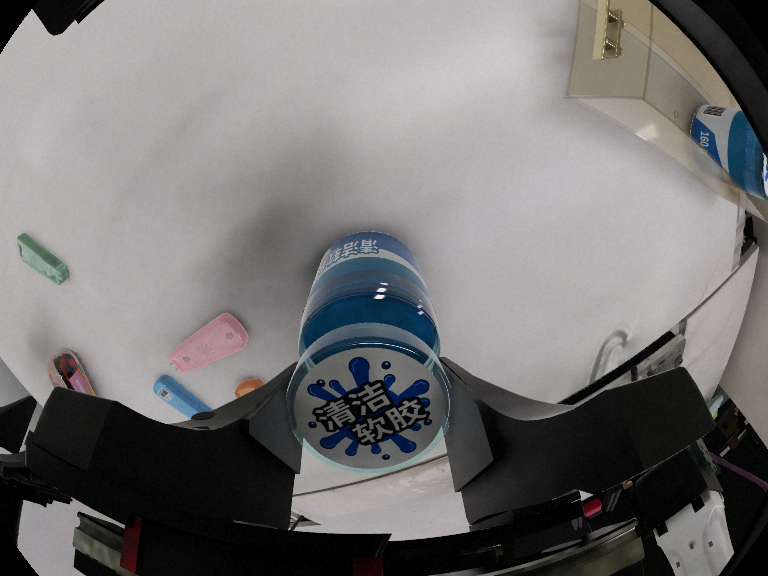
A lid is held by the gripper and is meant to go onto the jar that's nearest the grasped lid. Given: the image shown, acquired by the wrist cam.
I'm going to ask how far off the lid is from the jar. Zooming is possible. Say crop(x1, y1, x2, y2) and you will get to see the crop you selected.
crop(260, 260, 520, 520)
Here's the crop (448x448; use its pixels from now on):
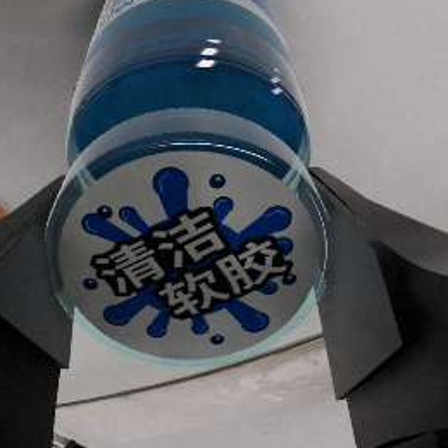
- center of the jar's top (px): (189,166)
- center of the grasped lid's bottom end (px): (188,232)
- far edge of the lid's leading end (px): (190,330)
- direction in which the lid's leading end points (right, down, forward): [-0.05, -0.21, 0.98]
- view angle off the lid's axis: 32°
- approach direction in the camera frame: [-0.05, -0.49, 0.87]
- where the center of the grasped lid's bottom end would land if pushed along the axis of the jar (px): (187,193)
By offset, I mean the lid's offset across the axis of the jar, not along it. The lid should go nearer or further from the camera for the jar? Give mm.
Nearer, 10 mm.
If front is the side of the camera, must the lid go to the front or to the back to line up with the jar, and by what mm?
To the front, 10 mm.
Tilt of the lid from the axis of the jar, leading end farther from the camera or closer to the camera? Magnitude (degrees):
farther, 17°
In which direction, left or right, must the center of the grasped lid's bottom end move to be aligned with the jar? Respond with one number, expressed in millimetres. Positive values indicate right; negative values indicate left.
0
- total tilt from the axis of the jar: 17°
